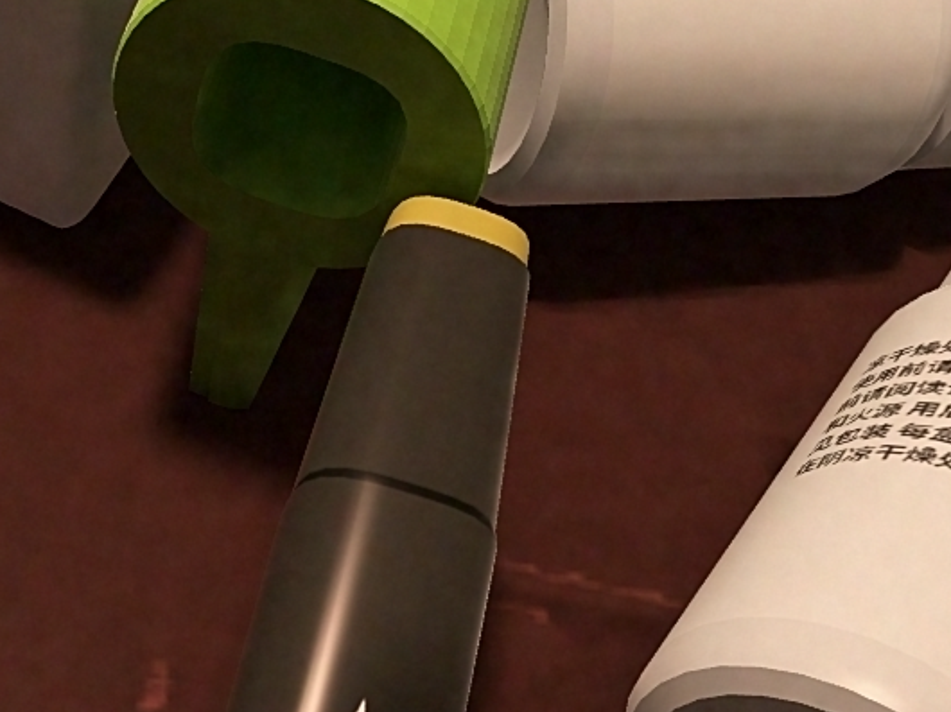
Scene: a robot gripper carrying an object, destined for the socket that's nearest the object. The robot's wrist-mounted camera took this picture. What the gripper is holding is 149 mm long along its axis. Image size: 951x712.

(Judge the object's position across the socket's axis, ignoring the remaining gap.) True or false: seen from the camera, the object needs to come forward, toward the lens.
True

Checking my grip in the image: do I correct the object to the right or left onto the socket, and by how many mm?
Left, 13.7 mm

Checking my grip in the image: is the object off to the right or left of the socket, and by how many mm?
Right, 13.7 mm

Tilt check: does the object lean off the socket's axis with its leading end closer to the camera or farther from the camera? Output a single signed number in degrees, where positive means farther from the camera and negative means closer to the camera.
-6.1

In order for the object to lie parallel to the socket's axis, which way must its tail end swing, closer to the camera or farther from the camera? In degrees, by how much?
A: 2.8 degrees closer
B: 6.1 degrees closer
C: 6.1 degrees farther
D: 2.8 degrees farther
B

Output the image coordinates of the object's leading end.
(454, 243)

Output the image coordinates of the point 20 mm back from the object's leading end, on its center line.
(402, 466)

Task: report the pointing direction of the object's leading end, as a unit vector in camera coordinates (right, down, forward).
[0.22, -0.85, 0.47]

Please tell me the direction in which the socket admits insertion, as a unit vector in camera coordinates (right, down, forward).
[0.22, -0.80, 0.56]

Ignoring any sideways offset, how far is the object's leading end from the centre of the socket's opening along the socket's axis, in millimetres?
2.9 mm

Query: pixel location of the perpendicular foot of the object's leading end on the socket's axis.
(288, 161)

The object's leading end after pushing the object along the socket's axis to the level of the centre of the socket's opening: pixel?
(461, 215)

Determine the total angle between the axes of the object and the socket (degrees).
6.1
